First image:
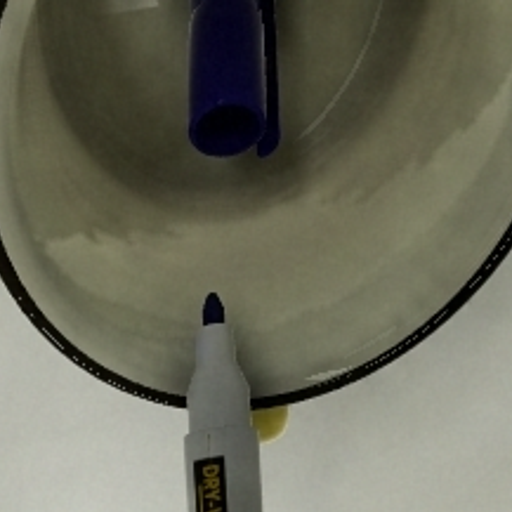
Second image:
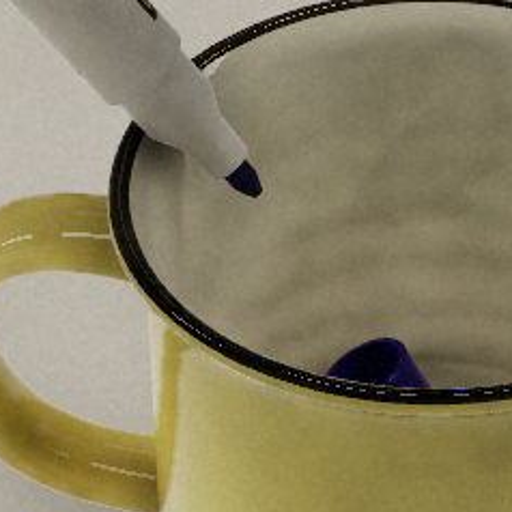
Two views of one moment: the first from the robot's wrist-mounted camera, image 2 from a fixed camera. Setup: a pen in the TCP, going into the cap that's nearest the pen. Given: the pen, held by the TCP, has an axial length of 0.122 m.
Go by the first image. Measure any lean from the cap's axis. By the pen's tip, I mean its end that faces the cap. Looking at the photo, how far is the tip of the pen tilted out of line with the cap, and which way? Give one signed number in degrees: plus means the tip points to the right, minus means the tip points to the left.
-2.8°
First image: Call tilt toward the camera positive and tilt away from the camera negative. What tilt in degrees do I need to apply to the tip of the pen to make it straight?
-8.1°
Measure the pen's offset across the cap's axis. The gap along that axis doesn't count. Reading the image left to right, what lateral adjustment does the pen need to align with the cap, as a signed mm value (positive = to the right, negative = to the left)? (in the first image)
+3 mm
